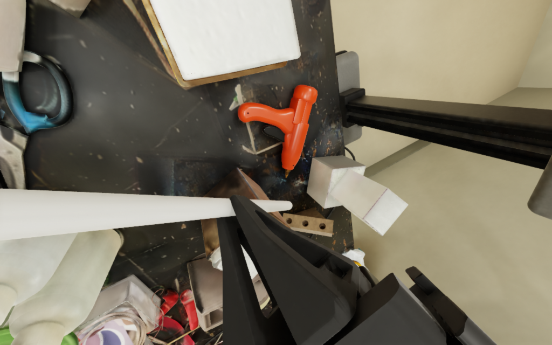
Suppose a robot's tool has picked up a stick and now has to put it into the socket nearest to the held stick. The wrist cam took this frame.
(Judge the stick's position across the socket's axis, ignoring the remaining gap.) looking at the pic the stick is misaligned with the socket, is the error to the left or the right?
to the left
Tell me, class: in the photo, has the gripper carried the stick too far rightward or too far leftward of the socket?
It has carried it too far leftward.
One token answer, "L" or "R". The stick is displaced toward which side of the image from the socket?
L
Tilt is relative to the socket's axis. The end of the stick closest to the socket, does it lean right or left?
It leans right.
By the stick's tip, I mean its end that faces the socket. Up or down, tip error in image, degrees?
Up 13°
